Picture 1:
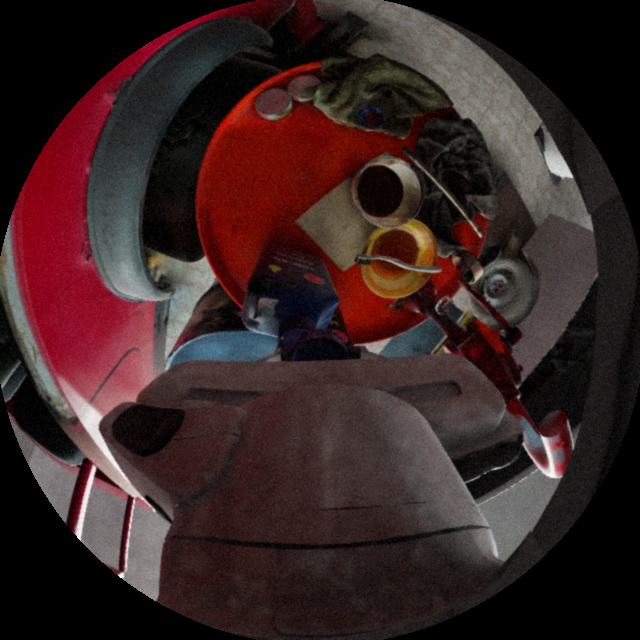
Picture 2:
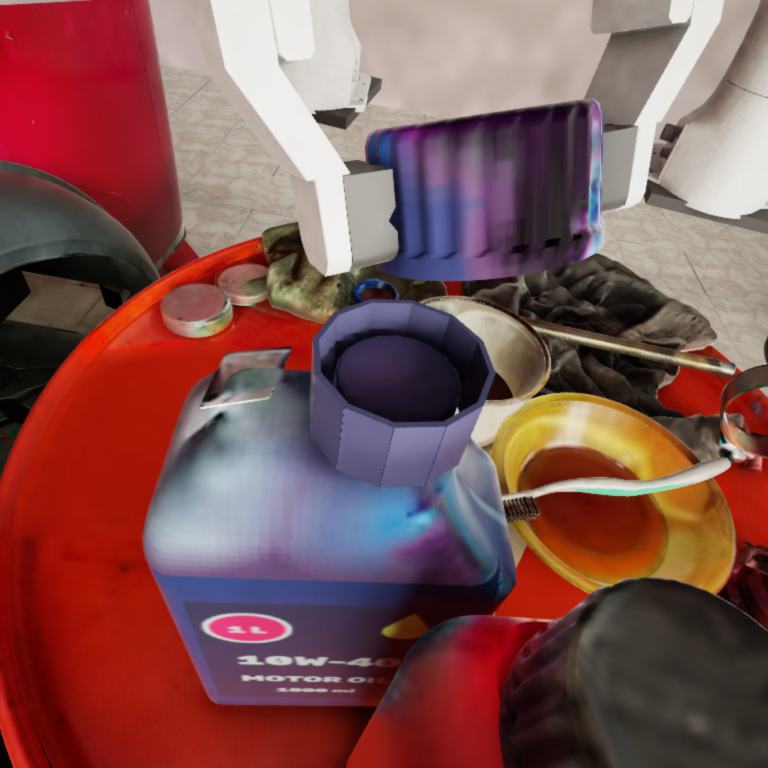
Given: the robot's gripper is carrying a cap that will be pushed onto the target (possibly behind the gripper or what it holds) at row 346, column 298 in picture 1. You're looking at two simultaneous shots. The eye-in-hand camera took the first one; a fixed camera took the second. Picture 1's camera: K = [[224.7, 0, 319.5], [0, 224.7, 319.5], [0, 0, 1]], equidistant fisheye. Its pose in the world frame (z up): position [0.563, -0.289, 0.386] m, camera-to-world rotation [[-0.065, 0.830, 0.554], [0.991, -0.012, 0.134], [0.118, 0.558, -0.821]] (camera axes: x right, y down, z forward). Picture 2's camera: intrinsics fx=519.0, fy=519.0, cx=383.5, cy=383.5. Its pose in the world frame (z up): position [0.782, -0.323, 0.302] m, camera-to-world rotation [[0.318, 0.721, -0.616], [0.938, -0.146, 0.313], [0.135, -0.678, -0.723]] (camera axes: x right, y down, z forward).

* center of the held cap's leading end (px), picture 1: (320, 355)
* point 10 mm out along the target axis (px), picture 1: (299, 353)
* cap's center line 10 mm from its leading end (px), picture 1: (320, 359)
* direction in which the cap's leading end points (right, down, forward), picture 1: [-0.01, -0.16, 0.99]
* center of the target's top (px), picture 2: (404, 356)
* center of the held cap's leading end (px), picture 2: (484, 249)
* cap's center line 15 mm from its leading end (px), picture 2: (480, 176)
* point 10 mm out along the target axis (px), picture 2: (411, 322)
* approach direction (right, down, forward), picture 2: [-0.14, 0.68, 0.72]
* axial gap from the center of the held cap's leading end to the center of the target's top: 21.8 mm
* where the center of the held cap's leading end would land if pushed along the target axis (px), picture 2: (460, 324)
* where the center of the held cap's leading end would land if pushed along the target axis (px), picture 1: (318, 339)

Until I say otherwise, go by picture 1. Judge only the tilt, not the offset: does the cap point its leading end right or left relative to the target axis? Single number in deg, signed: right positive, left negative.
4

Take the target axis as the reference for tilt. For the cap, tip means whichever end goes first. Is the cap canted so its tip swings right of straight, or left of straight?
Right

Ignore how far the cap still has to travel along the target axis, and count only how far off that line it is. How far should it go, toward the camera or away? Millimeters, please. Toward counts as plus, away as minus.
-5.8 mm

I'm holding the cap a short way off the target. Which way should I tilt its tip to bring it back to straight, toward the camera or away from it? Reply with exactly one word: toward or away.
toward

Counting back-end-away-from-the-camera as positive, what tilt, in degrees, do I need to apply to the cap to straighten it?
25 degrees
